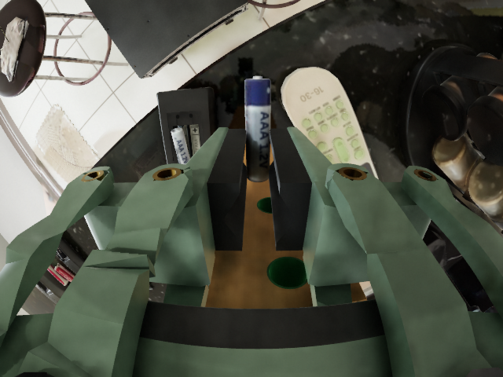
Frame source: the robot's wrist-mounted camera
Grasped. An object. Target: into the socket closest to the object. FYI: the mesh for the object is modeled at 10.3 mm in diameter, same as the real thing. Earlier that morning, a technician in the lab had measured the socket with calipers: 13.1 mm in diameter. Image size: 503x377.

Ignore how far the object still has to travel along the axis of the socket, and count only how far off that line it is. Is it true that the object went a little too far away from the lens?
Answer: Yes

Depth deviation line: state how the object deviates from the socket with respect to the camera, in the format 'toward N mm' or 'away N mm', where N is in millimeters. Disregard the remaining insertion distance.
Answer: away 2.1 mm

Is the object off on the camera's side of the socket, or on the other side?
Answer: the other side

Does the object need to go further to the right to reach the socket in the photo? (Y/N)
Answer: Y

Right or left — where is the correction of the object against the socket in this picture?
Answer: Right

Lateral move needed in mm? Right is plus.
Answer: 6.9 mm
